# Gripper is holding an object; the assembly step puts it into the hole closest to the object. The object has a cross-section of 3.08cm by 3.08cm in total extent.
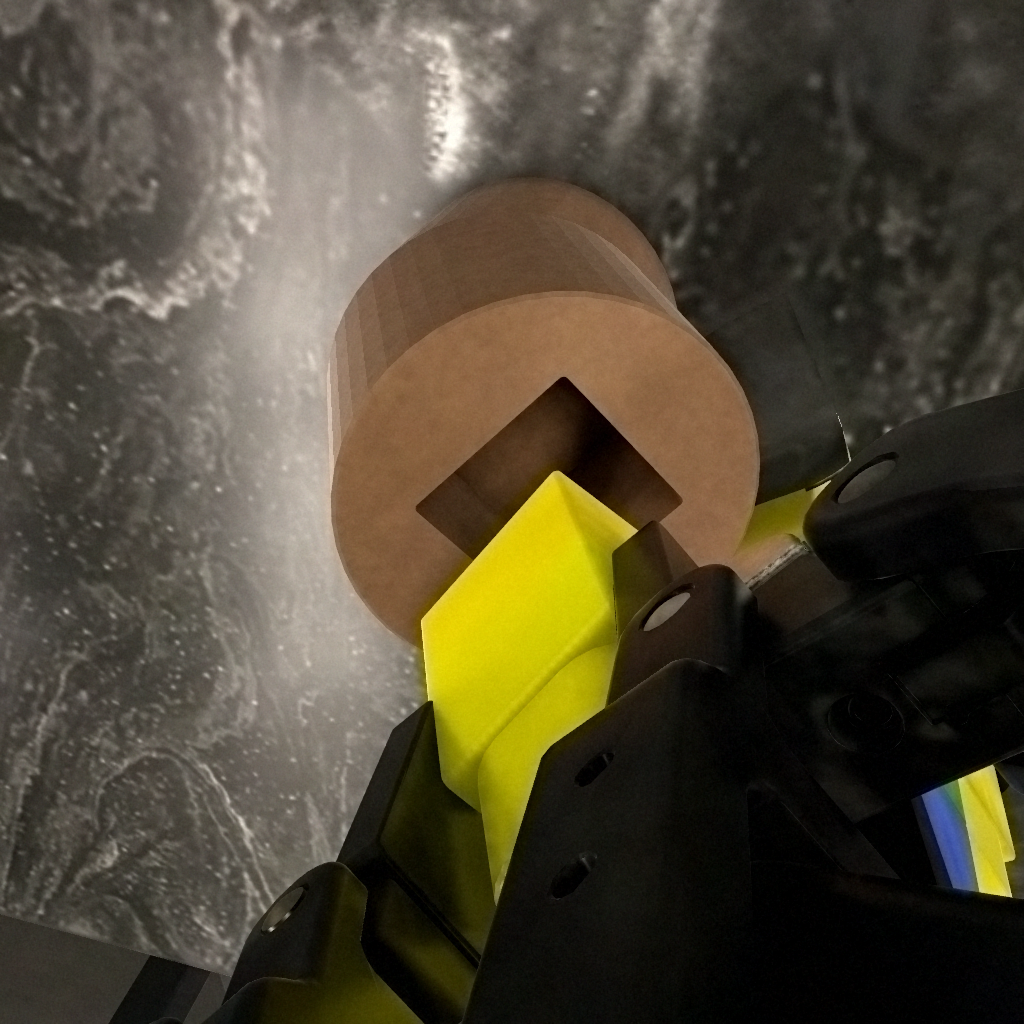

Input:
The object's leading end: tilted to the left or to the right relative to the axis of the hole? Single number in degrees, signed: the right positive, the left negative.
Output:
1
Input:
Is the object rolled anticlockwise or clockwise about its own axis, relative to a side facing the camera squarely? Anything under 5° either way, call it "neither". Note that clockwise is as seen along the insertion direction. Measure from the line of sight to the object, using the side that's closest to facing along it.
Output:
anticlockwise
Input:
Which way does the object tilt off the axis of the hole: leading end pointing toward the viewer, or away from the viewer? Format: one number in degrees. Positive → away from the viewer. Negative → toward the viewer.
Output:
5
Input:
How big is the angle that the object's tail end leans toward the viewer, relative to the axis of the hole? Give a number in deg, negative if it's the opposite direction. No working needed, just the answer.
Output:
5
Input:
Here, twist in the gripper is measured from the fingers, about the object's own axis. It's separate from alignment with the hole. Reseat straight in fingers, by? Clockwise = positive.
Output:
+9°
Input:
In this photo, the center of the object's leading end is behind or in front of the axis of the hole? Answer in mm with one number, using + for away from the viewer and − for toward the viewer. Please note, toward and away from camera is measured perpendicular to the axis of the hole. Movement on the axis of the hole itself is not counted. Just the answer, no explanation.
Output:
4.7
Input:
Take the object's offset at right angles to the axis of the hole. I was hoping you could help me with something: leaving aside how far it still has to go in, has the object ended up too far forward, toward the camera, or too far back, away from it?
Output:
back
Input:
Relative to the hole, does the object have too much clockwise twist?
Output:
No.
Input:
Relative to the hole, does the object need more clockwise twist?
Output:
Yes.
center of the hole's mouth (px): (552, 504)
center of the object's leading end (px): (564, 601)
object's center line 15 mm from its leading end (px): (583, 657)
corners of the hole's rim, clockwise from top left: (412, 508), (563, 374), (685, 501), (541, 619)
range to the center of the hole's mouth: 16.9 cm
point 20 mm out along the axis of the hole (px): (579, 570)
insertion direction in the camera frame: [-0.17, -0.49, 0.86]
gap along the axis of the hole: 19.4 mm
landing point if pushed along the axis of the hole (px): (539, 535)
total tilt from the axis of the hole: 5°
